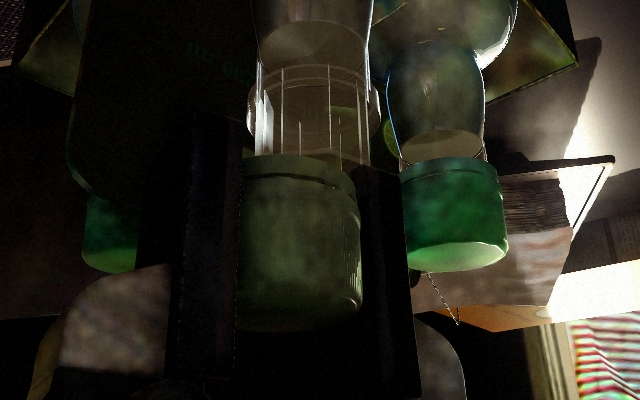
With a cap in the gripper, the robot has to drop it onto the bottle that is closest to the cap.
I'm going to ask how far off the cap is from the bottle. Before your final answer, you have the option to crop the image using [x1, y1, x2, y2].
[120, 30, 470, 380]
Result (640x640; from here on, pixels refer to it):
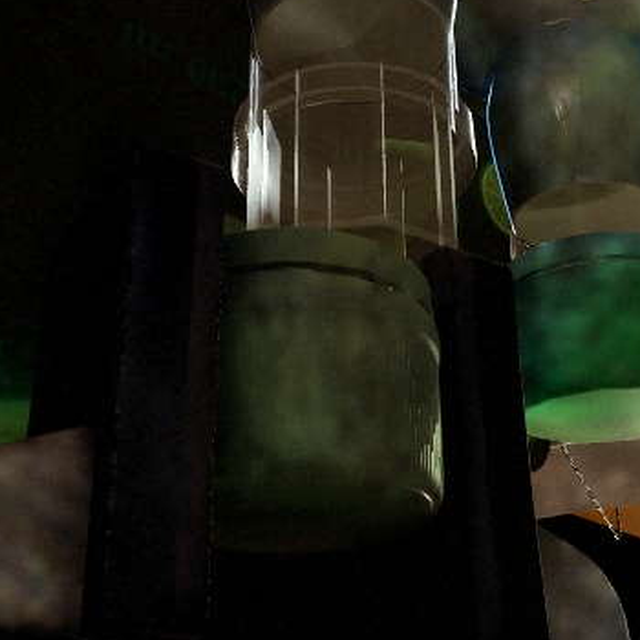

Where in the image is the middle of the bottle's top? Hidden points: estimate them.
(355, 267)

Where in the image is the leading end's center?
(291, 299)

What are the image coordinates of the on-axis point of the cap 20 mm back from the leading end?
(290, 516)

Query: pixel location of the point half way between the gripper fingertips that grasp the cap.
(284, 254)

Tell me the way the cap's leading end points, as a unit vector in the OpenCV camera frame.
[-0.03, -0.89, 0.46]

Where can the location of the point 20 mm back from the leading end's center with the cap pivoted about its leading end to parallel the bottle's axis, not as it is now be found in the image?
(288, 521)

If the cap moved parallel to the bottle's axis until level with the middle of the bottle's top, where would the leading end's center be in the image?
(291, 250)

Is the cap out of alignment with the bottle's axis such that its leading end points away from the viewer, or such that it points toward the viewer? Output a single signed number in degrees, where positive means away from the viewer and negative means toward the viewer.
4

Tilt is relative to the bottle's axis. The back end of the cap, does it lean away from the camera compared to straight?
No

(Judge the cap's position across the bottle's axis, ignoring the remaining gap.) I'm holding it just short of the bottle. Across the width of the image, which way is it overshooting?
To the left.

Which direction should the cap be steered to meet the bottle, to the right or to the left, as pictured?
It should be steered to the right.

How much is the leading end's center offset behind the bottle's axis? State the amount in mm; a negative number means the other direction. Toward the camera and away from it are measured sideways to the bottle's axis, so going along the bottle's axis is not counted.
-4

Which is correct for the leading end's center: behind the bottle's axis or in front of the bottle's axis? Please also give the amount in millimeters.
In front, 4 mm
